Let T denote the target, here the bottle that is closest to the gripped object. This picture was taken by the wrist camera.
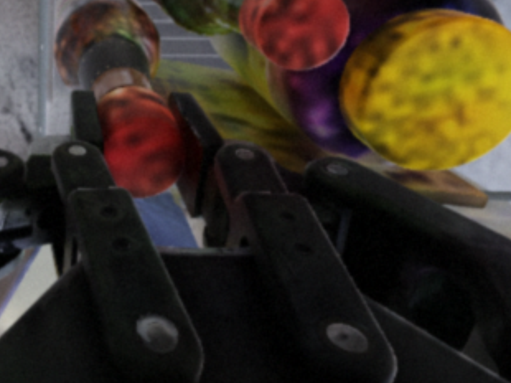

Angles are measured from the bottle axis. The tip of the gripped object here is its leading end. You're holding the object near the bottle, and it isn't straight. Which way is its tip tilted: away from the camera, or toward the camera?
toward
